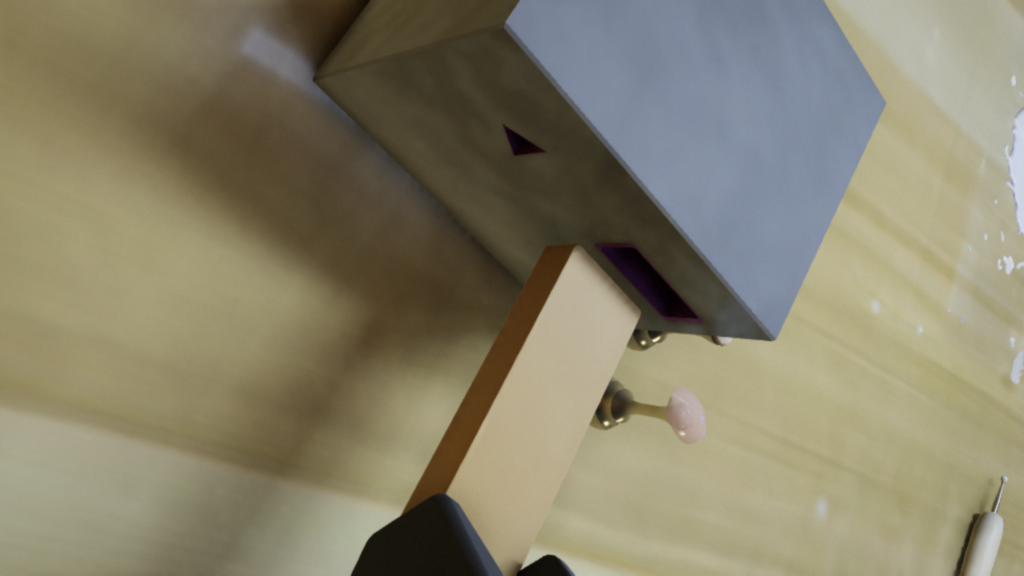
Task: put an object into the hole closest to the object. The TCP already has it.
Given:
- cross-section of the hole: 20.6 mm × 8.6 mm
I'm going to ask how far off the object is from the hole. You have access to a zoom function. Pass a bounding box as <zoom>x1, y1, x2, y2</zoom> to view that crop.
<zoom>330, 6, 900, 576</zoom>
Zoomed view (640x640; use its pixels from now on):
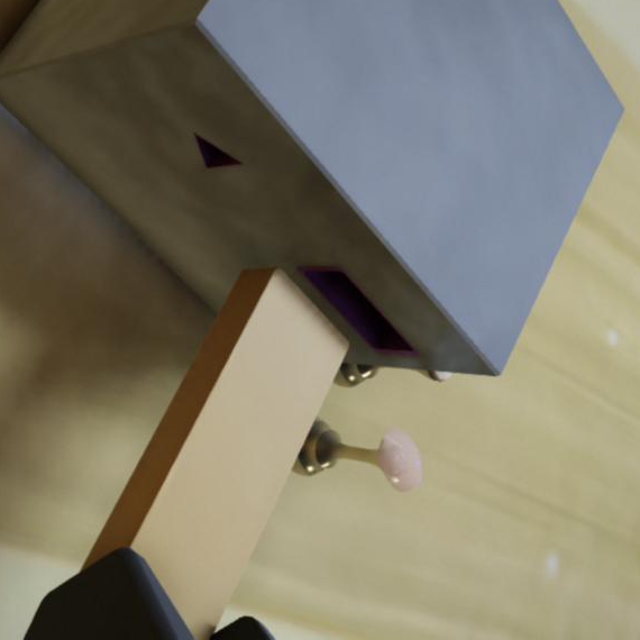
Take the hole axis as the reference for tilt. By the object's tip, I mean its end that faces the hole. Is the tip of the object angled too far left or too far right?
Too far left
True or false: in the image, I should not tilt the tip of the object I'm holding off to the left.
True
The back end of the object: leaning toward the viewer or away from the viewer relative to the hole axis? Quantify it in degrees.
toward, 3°
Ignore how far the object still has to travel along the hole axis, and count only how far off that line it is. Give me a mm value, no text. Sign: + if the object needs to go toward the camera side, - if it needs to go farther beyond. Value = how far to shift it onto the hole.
-5.1
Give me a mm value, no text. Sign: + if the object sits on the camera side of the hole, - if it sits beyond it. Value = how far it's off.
5.1
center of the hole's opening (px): (358, 311)
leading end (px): (298, 305)
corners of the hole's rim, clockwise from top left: (301, 271), (341, 271), (414, 351), (374, 348)
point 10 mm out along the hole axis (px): (330, 364)
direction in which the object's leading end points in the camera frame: [0.44, -0.80, 0.40]
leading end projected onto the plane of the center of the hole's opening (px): (316, 272)
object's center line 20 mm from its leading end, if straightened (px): (235, 417)
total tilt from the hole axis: 4°
